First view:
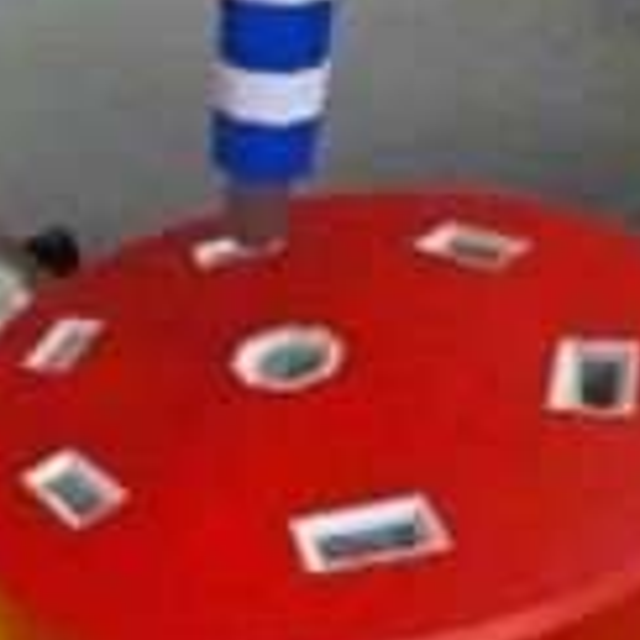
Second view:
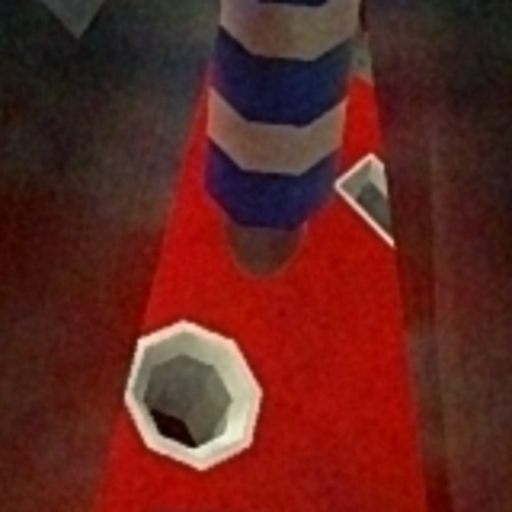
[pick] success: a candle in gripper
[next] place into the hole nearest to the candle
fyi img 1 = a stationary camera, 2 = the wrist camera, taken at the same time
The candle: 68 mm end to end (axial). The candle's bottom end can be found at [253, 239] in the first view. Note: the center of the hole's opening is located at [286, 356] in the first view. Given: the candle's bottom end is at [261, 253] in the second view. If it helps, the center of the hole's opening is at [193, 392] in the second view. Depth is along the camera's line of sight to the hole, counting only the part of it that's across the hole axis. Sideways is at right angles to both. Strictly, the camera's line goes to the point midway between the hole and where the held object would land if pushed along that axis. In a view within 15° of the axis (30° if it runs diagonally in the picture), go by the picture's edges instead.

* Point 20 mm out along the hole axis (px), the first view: [258, 228]
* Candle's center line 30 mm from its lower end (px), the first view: [276, 12]
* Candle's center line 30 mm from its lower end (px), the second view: [284, 29]
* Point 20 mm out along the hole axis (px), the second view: [258, 276]
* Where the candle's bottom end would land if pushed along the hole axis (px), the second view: [197, 367]
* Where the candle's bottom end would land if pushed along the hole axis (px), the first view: [282, 367]

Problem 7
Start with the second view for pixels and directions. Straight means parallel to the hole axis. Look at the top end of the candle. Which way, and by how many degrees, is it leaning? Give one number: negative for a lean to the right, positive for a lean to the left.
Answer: +14.8°

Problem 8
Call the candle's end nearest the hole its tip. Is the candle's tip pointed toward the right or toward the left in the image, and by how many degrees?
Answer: Toward the right, 14.8°

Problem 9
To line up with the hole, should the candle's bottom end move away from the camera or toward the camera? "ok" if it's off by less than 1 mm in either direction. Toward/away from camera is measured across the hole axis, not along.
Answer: Toward

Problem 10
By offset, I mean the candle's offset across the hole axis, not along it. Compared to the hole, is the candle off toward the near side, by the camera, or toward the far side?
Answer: Toward the far side, 2.5 mm.
